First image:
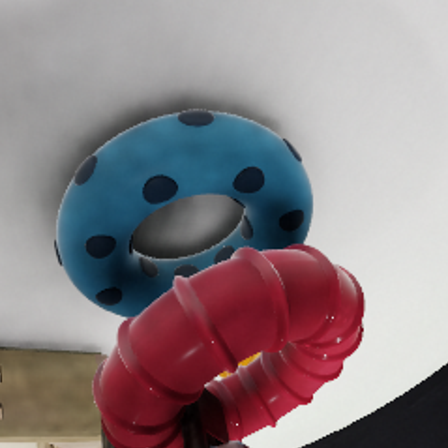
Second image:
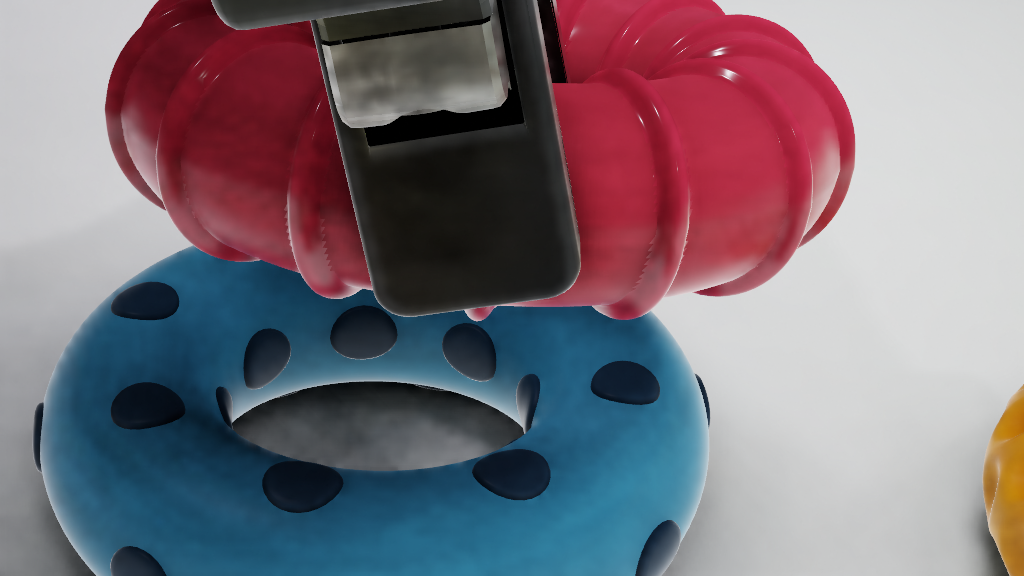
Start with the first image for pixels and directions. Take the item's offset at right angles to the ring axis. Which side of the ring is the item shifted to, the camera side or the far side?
The far side, 14.1 mm.

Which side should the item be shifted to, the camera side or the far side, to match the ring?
The camera side, 14.1 mm.

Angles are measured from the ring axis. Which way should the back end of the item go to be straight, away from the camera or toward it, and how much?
Away from the camera, 2 degrees.

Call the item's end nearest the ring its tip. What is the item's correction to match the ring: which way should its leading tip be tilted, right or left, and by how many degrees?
Right, 11 degrees

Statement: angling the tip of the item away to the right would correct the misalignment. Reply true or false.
true
